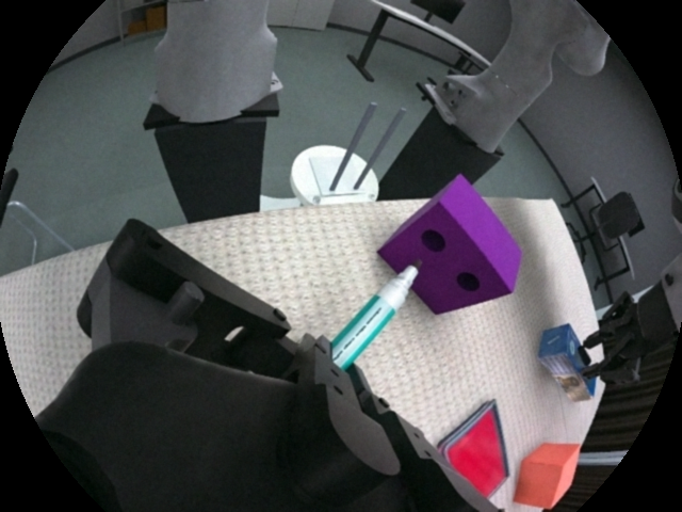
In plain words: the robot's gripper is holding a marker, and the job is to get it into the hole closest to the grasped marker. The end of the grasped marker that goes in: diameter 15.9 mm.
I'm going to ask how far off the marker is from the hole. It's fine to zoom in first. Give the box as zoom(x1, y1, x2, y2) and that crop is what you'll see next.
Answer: zoom(330, 190, 500, 360)
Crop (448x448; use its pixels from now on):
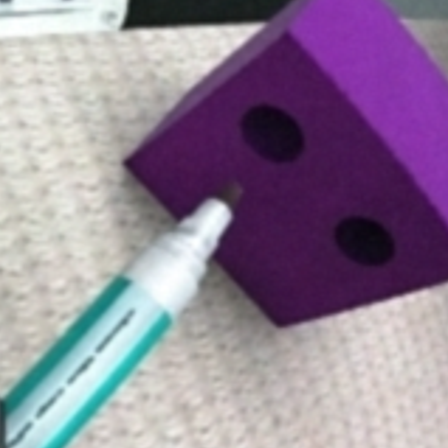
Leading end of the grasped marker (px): (237, 186)
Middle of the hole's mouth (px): (272, 134)
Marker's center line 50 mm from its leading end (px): (100, 349)
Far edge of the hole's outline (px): (258, 155)
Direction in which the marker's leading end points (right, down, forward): [0.68, -0.67, 0.30]
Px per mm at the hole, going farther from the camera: 2.7
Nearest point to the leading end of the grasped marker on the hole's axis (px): (228, 196)
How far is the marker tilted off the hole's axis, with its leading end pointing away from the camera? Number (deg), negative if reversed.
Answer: -11
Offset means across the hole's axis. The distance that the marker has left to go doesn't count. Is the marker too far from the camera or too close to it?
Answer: Too close to the camera, by 5.0 mm.
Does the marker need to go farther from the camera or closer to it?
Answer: Farther from the camera, by 5.0 mm.
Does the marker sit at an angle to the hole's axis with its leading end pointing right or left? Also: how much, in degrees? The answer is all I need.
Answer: Right, 3 degrees
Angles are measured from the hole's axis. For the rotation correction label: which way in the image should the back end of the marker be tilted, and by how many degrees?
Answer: Right, 3°
